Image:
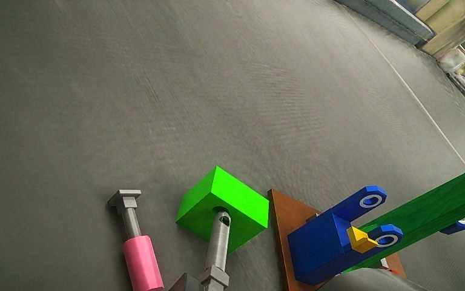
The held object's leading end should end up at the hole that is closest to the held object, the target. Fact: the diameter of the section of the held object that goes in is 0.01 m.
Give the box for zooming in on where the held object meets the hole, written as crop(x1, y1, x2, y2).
crop(170, 170, 270, 270)
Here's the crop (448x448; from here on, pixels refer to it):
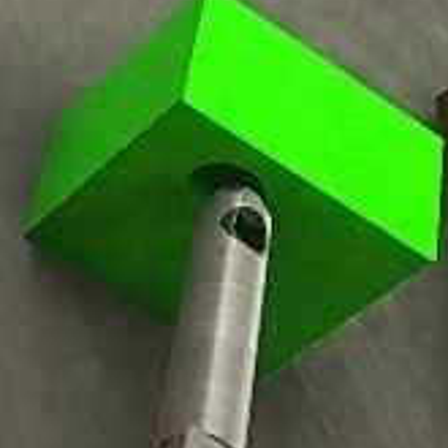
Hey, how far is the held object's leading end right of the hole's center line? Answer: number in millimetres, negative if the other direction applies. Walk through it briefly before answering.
Leading end at [235, 205], hole at [224, 192]
Gap along the axis ≈ 1.8 mm
Pushed straight in, it lands at [237, 195]
Its miss has a component of 13.3 px right
Scale that way ≈ 7.5 px/mm
Offset = 13.3 / 7.5 = 1.8 mm
Answer: 1.8
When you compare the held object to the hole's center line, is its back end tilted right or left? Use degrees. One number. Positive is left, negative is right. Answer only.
-1
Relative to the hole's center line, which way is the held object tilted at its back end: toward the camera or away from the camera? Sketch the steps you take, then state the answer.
If it were straight, the held object would be seen about 48° from end-on
It's seen about 39° from end-on
Its back end leans 48 - 39 = 9° toward the camera, so its leading end points away from the camera
Answer: toward
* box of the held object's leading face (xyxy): [205, 180, 266, 229]
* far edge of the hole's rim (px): [219, 219]
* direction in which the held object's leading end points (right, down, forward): [0.07, -0.48, 0.88]
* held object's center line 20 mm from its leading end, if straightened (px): [214, 325]
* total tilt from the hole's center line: 10°
